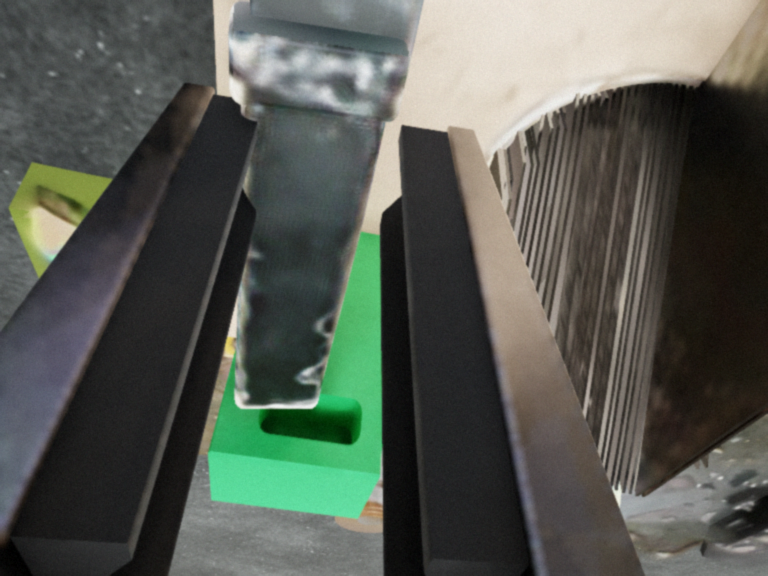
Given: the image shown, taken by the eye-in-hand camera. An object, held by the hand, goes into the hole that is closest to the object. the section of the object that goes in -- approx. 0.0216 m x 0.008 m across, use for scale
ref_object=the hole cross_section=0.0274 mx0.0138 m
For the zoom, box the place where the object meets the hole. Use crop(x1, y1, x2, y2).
crop(180, 200, 460, 480)
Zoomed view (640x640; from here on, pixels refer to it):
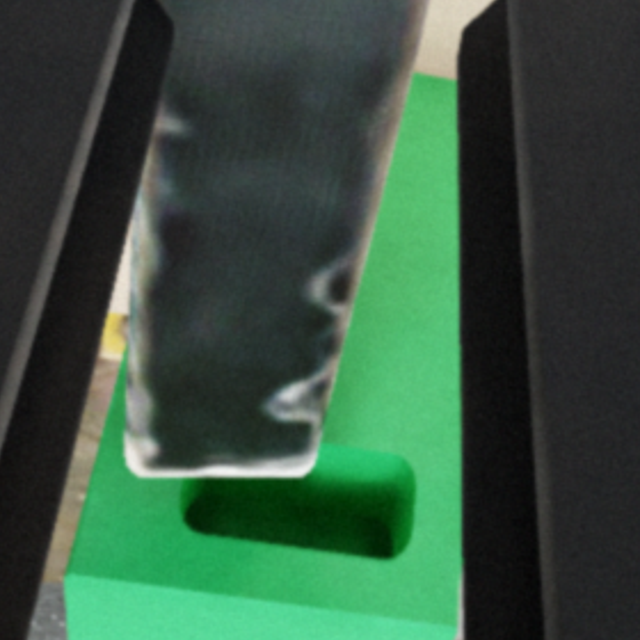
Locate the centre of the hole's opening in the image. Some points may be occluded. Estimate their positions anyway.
[300, 492]
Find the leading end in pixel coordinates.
[221, 455]
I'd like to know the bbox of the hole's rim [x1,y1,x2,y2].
[179, 427, 415, 559]
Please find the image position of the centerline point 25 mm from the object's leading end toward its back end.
[236, 334]
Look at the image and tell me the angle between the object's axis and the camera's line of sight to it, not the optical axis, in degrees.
29.1
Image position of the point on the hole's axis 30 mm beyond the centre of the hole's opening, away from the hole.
[332, 357]
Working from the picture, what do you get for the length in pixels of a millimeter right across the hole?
8.5
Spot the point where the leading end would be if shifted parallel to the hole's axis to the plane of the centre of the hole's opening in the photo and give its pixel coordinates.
[220, 465]
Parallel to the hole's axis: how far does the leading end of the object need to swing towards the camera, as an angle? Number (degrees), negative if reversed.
-1.2
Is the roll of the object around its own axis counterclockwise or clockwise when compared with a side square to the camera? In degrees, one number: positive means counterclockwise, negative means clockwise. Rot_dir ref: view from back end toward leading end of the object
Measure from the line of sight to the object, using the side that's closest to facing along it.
+6.2
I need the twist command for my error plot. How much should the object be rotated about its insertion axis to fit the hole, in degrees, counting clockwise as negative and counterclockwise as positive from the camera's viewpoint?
-9.7°
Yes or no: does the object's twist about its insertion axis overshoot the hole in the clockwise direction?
No
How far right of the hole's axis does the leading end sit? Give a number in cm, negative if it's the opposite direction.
-0.98
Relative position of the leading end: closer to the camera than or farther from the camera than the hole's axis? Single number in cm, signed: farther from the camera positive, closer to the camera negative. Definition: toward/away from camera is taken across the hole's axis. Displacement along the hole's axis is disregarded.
+0.19
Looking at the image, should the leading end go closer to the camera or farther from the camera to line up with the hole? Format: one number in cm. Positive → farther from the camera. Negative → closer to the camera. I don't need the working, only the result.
-0.19
